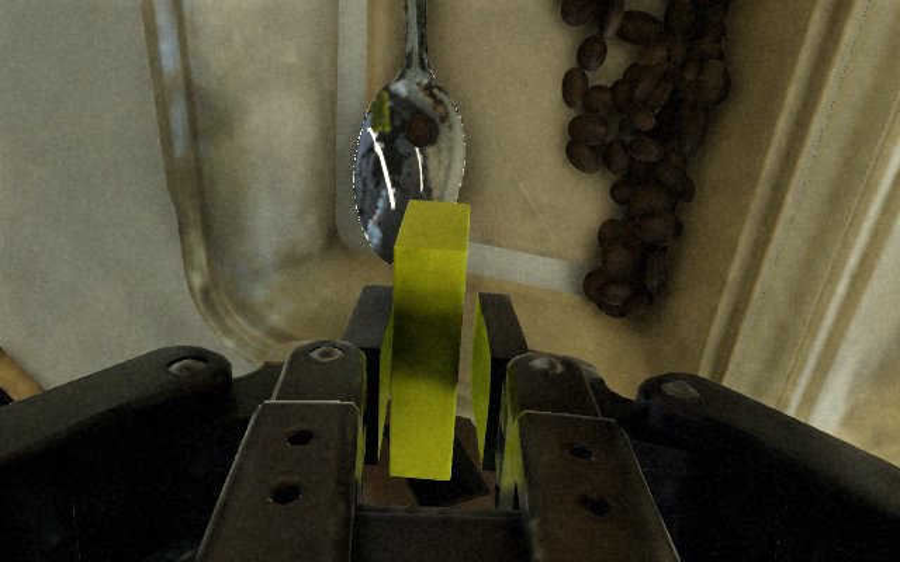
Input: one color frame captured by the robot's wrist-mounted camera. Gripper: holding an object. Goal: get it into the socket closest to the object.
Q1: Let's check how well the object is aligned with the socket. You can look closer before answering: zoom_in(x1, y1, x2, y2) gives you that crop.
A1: zoom_in(190, 52, 700, 562)
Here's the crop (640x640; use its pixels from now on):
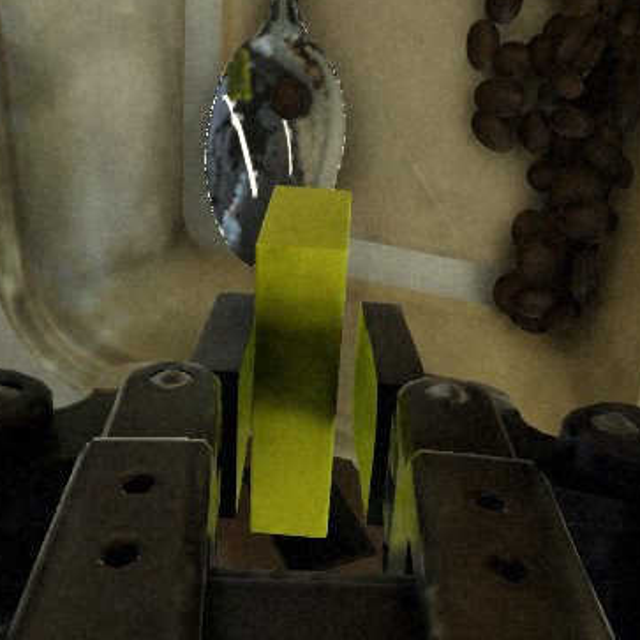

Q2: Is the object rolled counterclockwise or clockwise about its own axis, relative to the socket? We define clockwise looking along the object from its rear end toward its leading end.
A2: Clockwise

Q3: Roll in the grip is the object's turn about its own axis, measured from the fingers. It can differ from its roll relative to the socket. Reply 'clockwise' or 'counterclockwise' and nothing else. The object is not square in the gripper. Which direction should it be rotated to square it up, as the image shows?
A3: counterclockwise

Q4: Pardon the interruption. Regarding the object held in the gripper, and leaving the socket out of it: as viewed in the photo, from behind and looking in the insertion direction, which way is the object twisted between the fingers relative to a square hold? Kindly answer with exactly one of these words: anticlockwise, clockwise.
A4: clockwise

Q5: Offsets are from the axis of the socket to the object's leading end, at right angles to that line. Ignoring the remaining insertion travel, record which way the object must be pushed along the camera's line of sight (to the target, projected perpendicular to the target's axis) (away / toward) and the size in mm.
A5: Away, 14.6 mm

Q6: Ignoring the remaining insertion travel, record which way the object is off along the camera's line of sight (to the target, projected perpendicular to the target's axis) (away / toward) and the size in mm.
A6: Toward, 14.6 mm

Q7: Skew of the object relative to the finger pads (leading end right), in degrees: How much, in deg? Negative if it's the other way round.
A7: 0
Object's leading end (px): (294, 485)
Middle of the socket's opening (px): (304, 509)
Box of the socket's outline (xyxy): [243, 456, 373, 573]
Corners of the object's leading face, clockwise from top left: (267, 439), (332, 444), (326, 539), (249, 533)
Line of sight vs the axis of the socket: 47 degrees
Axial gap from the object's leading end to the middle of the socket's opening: 20.1 mm
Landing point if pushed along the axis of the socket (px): (291, 557)
